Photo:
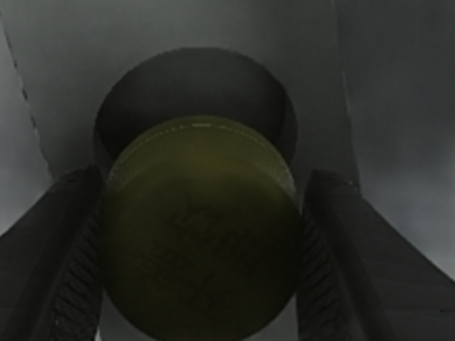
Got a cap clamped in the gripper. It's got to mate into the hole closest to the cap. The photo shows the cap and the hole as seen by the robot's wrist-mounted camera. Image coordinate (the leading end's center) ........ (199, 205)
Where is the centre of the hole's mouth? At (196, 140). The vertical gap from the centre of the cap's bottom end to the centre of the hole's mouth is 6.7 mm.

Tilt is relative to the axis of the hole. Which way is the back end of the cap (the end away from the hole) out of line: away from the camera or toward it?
Toward it

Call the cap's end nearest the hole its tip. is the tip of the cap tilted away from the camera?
yes

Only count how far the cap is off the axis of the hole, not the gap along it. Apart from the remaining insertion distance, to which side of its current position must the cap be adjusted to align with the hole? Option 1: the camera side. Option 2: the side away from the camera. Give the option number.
1

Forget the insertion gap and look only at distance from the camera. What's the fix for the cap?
Move it toward the camera.
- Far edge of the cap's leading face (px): (212, 292)
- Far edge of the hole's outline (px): (208, 224)
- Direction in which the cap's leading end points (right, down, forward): [-0.04, -0.18, 0.98]
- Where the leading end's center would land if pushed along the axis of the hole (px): (196, 181)
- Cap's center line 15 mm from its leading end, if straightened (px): (208, 268)
